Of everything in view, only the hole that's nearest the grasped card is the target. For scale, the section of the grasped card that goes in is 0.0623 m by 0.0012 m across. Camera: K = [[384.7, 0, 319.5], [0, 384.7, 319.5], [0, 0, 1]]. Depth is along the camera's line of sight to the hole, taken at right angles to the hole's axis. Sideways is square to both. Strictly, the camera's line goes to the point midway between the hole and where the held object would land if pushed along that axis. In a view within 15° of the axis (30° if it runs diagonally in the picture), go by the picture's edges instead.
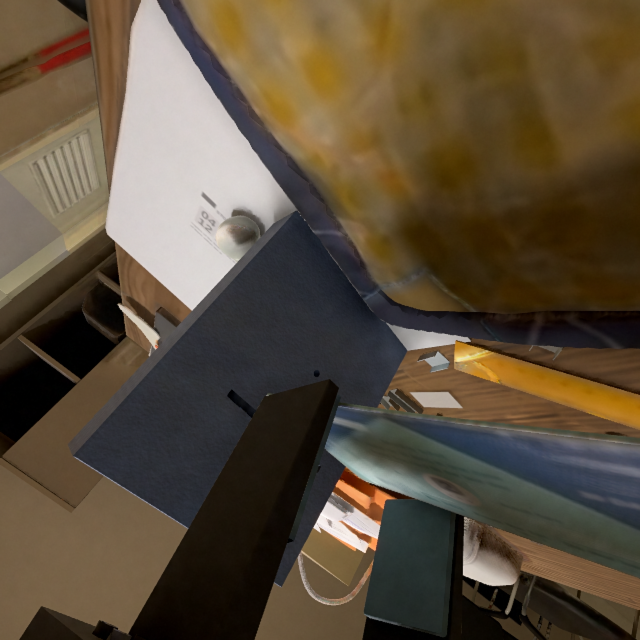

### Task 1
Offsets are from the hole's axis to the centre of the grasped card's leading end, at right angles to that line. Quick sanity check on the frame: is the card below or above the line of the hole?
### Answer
Above
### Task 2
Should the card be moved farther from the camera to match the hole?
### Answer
Yes
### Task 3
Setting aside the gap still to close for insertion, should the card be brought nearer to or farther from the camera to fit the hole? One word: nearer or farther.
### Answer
farther
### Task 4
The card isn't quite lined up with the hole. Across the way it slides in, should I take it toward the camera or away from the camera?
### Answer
away
